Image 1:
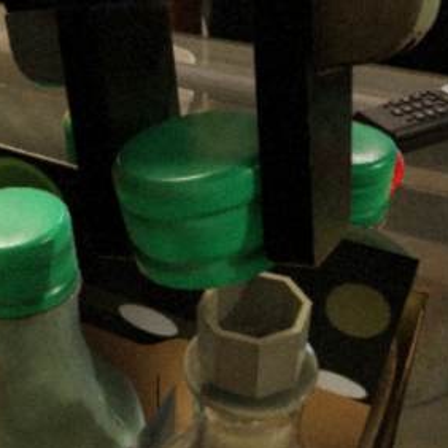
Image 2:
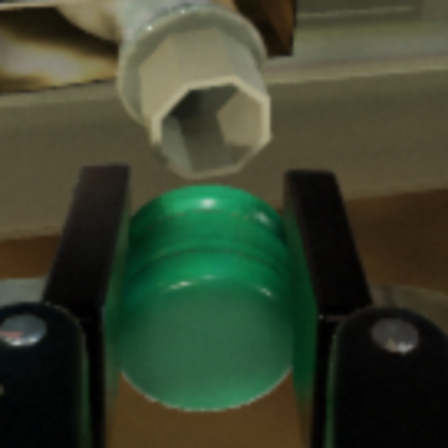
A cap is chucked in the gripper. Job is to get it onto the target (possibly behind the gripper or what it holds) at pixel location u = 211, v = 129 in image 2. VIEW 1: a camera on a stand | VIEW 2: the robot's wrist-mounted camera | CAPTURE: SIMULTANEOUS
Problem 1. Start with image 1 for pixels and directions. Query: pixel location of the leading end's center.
[215, 243]
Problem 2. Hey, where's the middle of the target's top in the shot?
[253, 304]
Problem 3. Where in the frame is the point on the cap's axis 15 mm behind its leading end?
[195, 156]
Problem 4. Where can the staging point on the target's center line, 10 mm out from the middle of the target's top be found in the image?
[256, 259]
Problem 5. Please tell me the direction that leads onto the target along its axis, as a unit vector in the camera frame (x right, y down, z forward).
[0.01, 0.77, 0.64]
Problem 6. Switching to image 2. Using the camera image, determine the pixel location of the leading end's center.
[205, 250]
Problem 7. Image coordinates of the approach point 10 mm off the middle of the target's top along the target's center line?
[226, 171]
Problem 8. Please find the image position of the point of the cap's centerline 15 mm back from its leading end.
[205, 337]
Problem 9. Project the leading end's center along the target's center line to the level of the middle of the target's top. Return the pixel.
[183, 171]
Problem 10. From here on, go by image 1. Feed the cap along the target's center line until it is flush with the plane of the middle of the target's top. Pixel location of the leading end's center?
[214, 323]
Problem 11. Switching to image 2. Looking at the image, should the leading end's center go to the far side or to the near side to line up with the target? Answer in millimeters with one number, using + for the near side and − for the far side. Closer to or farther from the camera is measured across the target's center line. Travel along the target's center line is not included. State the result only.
6.2
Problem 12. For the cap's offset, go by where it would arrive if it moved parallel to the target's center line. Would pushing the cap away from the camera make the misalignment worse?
Yes
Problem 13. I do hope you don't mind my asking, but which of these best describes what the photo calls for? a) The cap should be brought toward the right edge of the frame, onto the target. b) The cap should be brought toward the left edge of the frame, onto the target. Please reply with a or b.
a
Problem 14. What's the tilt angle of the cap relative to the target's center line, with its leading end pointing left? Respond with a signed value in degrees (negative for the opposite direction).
-12
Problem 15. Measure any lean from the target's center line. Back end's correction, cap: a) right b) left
a
